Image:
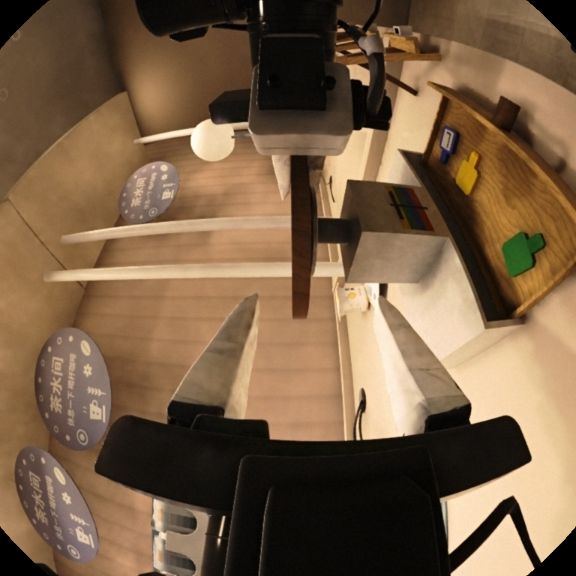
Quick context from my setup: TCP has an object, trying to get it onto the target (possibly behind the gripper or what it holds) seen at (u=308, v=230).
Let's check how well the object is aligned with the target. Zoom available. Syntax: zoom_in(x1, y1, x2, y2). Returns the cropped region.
zoom_in(160, 120, 410, 370)
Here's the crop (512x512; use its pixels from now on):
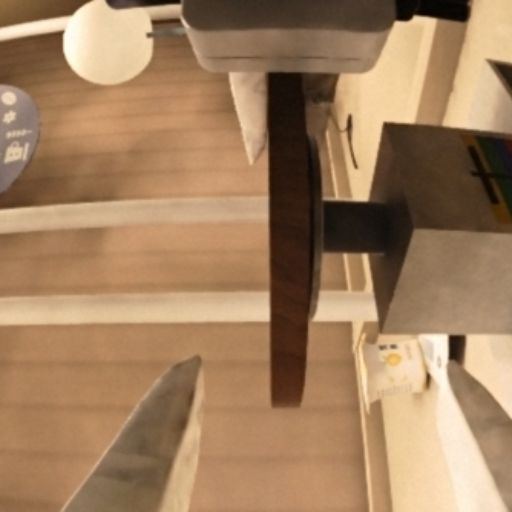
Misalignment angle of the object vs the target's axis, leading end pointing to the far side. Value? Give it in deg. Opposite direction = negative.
-1
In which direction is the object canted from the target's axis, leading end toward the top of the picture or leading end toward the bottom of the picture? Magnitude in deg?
0°
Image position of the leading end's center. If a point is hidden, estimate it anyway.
(296,234)
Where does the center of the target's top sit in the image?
(304,226)
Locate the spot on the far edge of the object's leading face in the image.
(290,233)
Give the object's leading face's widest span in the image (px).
345
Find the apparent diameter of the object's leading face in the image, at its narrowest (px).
19
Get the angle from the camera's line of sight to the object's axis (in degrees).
87
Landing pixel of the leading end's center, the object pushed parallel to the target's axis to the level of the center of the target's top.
(305,234)
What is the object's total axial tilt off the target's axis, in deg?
1
